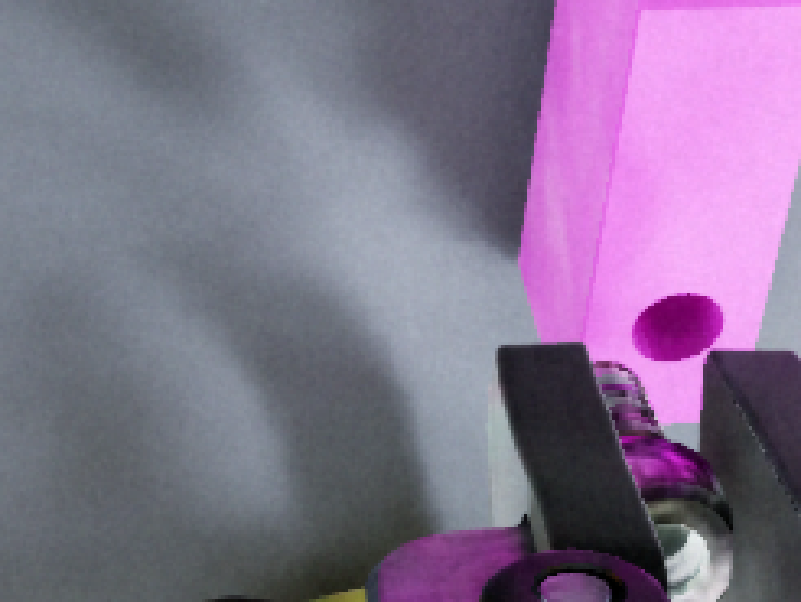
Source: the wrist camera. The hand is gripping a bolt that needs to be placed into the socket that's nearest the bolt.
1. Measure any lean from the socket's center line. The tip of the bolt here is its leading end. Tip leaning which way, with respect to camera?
Away from the camera.

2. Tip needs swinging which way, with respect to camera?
Toward the camera.

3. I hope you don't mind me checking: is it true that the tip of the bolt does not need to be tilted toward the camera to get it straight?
No

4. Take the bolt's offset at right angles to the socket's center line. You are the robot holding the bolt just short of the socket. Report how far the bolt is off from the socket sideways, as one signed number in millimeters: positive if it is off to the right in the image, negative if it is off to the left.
-8.5 mm

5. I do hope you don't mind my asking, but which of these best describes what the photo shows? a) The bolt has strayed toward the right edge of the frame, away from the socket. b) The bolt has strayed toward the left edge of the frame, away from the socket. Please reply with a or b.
b

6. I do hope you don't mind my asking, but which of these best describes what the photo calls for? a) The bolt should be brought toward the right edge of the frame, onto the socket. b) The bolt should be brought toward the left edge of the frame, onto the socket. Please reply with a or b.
a
